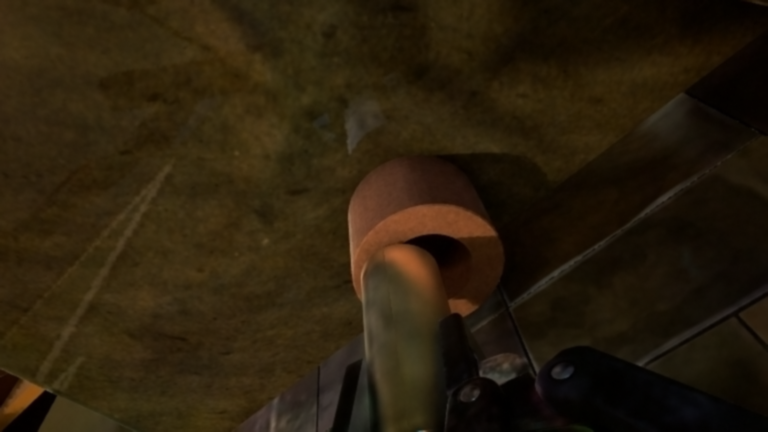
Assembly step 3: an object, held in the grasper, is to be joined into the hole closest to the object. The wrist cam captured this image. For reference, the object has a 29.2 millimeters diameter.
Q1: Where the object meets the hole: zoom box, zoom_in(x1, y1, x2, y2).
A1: zoom_in(230, 112, 550, 432)
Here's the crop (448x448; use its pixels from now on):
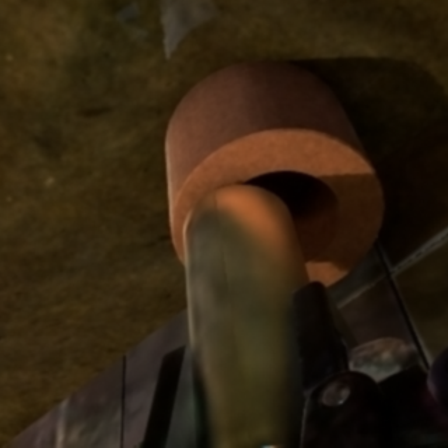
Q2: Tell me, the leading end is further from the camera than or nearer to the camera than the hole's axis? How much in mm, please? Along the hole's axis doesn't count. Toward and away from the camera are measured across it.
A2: 2.5 mm nearer
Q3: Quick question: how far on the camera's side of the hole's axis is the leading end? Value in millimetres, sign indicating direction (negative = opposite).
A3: 2.5
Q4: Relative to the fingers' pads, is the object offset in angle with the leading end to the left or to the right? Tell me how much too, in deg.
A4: 0°
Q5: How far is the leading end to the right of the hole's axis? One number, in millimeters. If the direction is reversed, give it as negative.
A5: -11.0
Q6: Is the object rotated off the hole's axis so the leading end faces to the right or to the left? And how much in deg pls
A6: 1° right
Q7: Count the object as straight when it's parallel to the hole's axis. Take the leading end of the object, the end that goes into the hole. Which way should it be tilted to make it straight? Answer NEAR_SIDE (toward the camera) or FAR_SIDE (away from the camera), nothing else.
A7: NEAR_SIDE
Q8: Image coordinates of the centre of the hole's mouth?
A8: (279, 223)
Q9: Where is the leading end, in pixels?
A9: (237, 228)
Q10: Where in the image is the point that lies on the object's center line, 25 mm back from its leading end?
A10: (248, 292)
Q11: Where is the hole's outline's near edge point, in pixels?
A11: (267, 172)
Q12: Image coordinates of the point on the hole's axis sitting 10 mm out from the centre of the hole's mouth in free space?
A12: (285, 247)
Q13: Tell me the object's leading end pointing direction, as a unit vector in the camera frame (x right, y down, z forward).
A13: [-0.07, -0.50, 0.86]
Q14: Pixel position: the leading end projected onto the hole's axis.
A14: (279, 226)
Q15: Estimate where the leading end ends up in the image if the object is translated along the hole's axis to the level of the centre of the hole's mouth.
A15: (237, 225)
